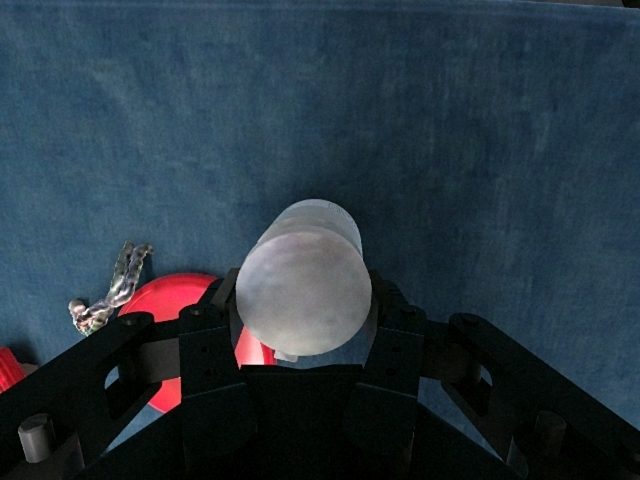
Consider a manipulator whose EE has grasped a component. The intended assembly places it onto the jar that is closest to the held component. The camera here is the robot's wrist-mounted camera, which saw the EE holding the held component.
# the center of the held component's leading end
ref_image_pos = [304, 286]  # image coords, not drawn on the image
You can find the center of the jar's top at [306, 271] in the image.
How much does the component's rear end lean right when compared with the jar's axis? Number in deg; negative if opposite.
6
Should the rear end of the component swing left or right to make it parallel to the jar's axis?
Left
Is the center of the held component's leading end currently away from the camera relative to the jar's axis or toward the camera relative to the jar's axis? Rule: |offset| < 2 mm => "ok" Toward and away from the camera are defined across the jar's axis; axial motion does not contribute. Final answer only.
Away
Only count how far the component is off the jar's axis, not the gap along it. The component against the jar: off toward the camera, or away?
away
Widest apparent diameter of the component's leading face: 128 px
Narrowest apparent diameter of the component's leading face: 117 px
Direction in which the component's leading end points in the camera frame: [-0.03, -0.29, 0.96]
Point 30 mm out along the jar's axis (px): [296, 304]
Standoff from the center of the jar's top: 6.7 mm
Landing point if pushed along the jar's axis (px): [306, 280]
